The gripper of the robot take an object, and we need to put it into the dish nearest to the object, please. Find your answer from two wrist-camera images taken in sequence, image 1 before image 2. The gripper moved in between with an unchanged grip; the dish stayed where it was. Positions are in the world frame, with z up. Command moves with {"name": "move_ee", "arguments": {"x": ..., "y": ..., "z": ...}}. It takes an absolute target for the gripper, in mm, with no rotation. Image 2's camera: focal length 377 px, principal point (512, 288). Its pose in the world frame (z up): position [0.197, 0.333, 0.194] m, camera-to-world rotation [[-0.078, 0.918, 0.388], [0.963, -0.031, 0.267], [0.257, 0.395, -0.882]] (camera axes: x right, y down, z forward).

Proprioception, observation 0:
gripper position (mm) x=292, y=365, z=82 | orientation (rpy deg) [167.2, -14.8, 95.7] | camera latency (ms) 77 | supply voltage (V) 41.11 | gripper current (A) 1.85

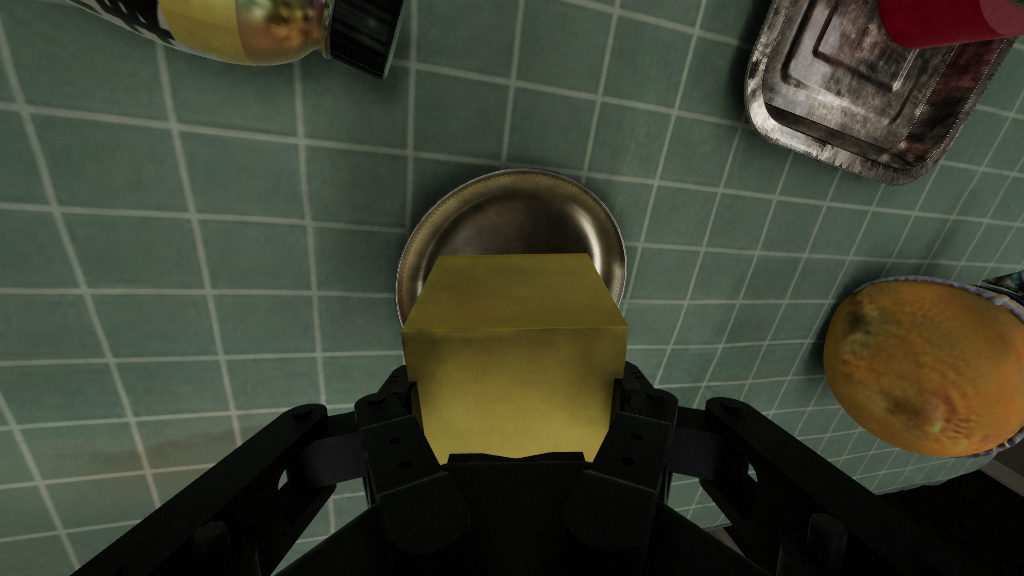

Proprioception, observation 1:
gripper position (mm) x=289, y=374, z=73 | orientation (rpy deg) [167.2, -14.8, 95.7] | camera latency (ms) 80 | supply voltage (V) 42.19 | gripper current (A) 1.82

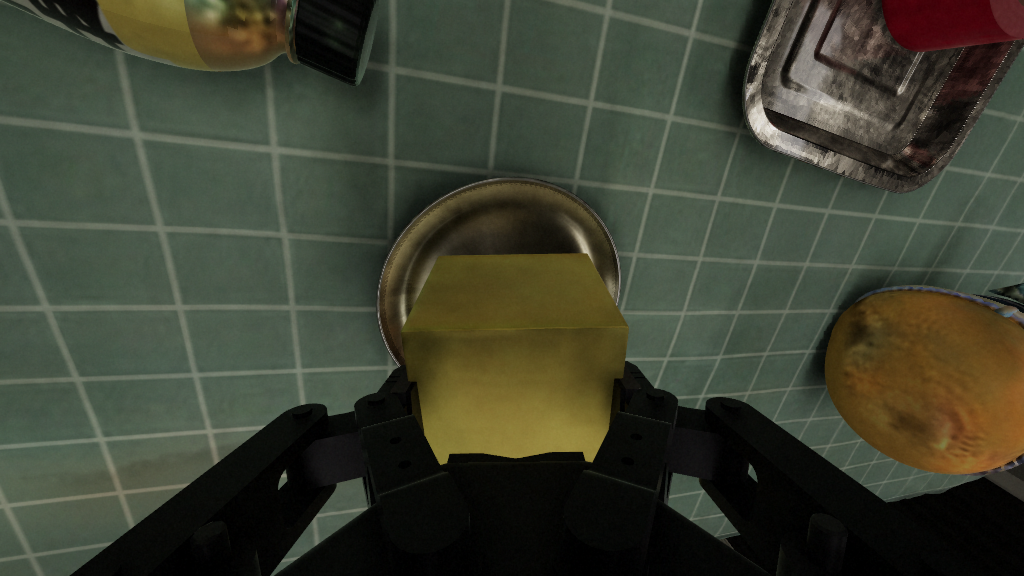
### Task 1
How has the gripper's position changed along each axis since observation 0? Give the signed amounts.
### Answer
x=-3, y=9, z=-9
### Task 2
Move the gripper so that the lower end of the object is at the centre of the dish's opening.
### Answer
{"name": "move_ee", "arguments": {"x": 290, "y": 375, "z": 55}}
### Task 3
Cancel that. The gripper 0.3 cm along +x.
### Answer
{"name": "move_ee", "arguments": {"x": 292, "y": 374, "z": 73}}
